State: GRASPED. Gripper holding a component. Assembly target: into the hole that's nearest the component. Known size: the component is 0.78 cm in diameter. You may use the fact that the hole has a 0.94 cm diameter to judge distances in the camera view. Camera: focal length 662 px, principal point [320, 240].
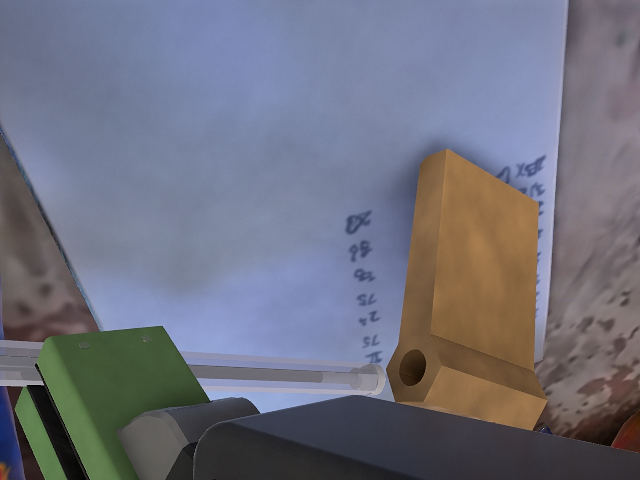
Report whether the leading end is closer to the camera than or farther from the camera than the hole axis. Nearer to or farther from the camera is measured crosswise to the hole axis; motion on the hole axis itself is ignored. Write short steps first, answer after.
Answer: Leading end at [376, 379], hole at [412, 367]
Gap along the axis ≈ 8.4 mm
Pushed straight in, it lands at [400, 386]
Its miss has a component of 6.3 px farther from the camera
Scale that way ≈ 2.73 px/mm
Offset = 6.3 / 2.73 = 2.3 mm
Answer: Farther
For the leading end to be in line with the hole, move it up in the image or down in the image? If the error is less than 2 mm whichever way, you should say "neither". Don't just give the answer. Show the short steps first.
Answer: Leading end at [376, 379], hole at [412, 367]
Gap along the axis ≈ 8.4 mm
Pushed straight in, it lands at [400, 386]
Its miss has a component of 21.3 px down in the image
Scale that way ≈ 3.96 px/mm
Offset = 21.3 / 3.96 = 5.4 mm
Answer: Up
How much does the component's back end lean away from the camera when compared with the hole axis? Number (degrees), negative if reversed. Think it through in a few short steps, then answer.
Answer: If it were straight, the component would be seen about 49° from end-on
It's seen about 48° from end-on
Its back end leans 49 - 48 = 1° closer to the camera, so its leading end points farther from the camera
Answer: -1
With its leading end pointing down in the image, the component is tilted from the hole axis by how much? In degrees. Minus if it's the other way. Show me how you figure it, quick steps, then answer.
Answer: Leading end at [376, 379]
50 mm back along its center line: [195, 371]
If it were straight, that would be at [202, 328]
The difference has a component of 42.7 px down in the image
At about 4.92 px/mm, that's 42.7 / 4.92 = 8.7 mm
Its back end leans asin(8.7 / 50) = 10° that way, so its leading end points up in the image
Answer: -10
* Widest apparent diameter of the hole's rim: 38 px
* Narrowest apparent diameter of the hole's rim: 26 px
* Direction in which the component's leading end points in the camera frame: [0.79, 0.16, 0.59]
